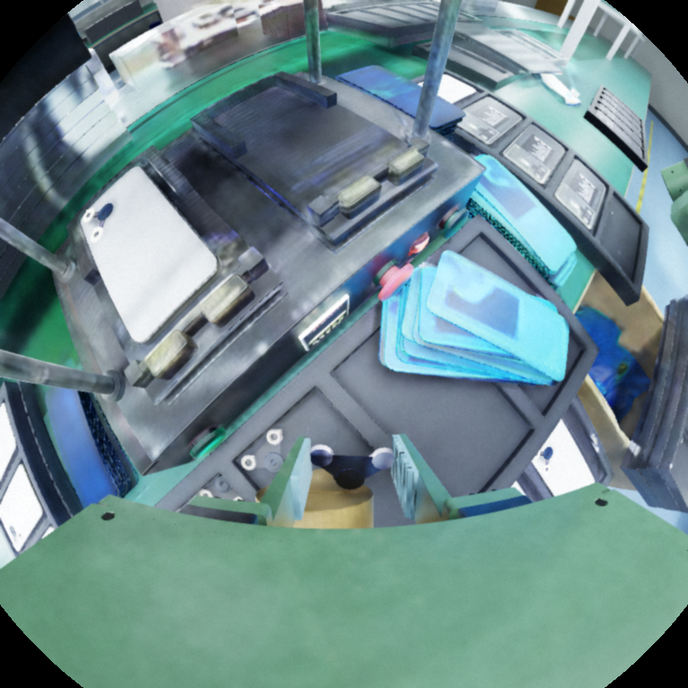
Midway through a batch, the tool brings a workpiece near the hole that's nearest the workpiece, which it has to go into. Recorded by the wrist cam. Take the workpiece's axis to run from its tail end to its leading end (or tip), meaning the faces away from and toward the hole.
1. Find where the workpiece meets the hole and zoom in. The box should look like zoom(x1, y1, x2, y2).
zoom(200, 320, 460, 580)
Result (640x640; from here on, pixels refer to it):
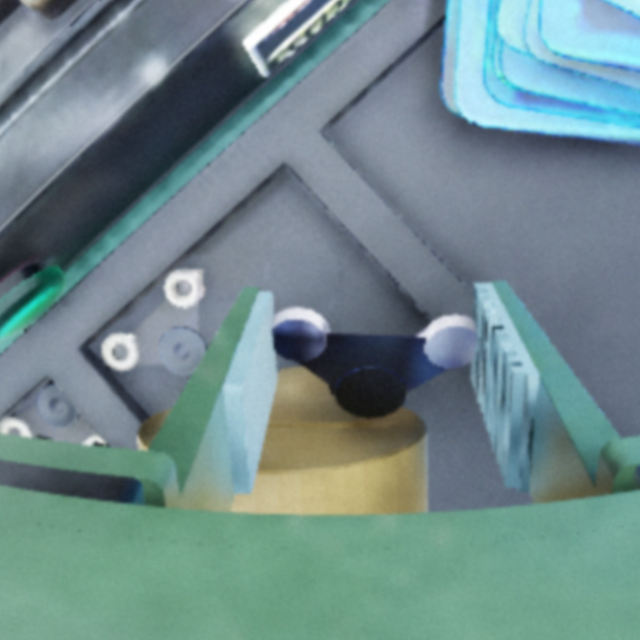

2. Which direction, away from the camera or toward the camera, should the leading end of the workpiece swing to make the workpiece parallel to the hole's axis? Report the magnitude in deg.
Toward, 29°
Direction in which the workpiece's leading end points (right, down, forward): [-0.07, 0.96, 0.29]

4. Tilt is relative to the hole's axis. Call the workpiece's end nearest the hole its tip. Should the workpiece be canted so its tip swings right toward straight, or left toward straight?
Right

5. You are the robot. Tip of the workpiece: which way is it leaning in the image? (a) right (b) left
b

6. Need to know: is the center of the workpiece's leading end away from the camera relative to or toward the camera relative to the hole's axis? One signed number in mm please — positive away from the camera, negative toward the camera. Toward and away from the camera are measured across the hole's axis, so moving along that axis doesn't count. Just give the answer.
-5.5

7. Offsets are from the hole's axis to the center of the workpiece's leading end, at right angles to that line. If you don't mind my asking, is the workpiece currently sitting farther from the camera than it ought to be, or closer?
closer
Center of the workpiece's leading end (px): (367, 417)
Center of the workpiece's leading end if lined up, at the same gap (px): (281, 413)
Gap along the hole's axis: 3.2 mm
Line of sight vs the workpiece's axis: 46°
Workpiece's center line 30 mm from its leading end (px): (378, 319)
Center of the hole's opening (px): (281, 425)
